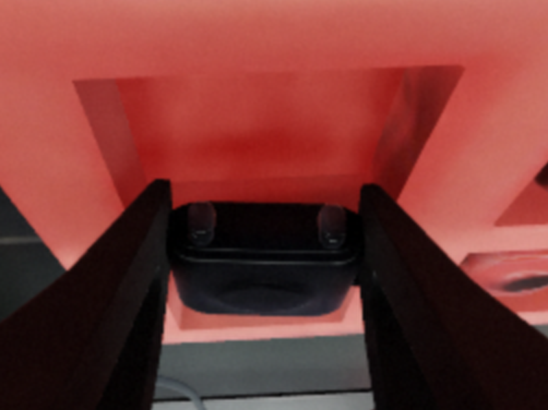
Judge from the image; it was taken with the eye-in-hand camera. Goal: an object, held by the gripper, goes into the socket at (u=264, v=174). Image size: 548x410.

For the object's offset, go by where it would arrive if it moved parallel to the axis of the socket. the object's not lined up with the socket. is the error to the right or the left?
to the left
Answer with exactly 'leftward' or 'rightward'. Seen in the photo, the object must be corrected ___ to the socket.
rightward
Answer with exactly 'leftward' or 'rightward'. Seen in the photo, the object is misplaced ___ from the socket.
leftward
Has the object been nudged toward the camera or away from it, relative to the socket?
Away from it
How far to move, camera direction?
27.9 mm toward the camera.
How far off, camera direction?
27.9 mm too far from the camera.
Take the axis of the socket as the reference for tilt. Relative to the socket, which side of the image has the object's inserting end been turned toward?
Right
